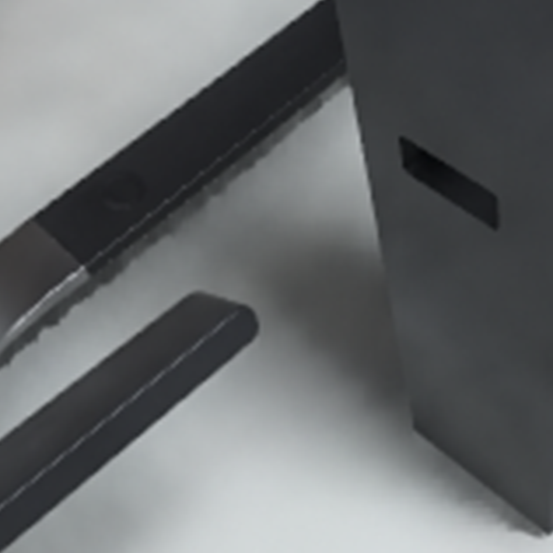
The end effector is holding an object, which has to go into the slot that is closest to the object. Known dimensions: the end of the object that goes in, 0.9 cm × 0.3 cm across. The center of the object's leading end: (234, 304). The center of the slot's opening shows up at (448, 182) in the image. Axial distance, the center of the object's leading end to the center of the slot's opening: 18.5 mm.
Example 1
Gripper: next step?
Swing the object's rear end 3° toward the bottom of the picture and 2° away from the viewer, pivoting on its leading end. Roll it 30° clockwise, as seen from its rear end. Shift the object 4.1 mm toward the bottom of the picture and 3.3 mm toward the viewer. Then guide it straight in.
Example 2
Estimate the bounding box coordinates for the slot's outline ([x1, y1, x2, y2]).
[397, 132, 499, 233]
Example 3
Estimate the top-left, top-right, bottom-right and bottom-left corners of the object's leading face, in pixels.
(201, 281), (251, 297), (270, 329), (219, 311)
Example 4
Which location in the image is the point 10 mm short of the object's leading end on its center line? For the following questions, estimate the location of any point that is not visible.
(133, 385)
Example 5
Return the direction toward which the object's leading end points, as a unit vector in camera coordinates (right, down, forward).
[0.72, -0.64, 0.27]
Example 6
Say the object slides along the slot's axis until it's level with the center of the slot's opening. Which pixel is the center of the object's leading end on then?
(400, 156)
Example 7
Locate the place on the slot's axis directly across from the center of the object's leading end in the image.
(279, 337)
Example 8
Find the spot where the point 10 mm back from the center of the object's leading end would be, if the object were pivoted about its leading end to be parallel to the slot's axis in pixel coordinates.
(137, 391)
